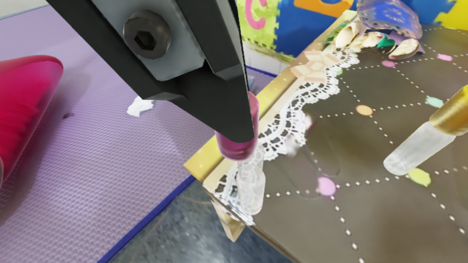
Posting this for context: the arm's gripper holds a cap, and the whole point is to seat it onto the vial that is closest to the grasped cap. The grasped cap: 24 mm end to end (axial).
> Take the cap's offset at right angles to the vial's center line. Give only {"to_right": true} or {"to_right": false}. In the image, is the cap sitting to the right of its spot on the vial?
{"to_right": false}
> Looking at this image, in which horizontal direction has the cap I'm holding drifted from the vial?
To the left.
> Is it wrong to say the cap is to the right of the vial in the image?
Yes
